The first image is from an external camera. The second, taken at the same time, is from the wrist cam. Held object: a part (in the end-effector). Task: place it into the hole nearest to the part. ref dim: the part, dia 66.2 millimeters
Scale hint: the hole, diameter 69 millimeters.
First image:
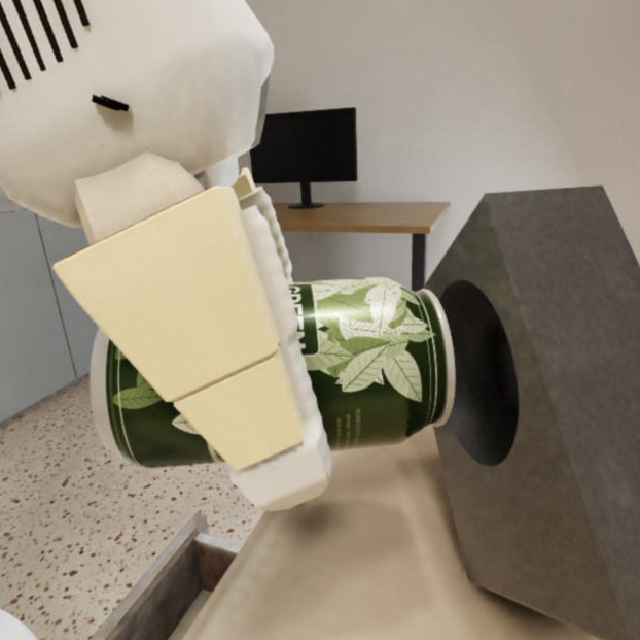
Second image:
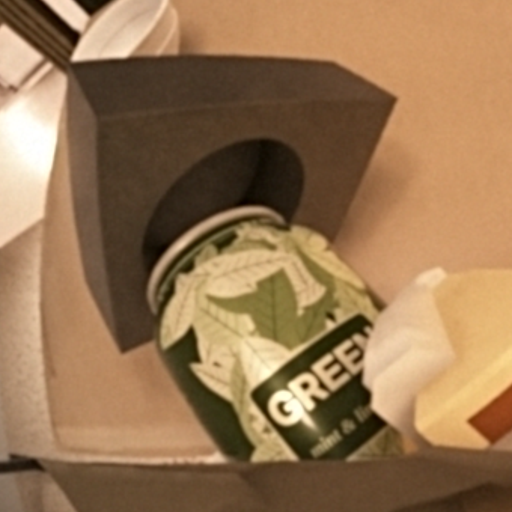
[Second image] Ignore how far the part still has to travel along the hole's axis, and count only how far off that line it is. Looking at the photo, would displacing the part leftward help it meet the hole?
No
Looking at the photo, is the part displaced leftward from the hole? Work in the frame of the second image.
Yes
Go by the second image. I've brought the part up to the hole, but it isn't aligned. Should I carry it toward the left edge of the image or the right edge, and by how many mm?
The right edge, 12.9 mm
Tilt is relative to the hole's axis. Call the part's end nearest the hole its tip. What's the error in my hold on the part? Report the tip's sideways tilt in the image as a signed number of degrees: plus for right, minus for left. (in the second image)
3°
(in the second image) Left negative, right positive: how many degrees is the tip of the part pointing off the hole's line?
3°
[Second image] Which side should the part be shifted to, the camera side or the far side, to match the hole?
The camera side, 1.9 mm.
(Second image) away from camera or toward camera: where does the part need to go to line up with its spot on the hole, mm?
toward camera, 1.9 mm
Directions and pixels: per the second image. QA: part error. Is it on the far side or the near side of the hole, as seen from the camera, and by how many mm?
Far side, 1.9 mm
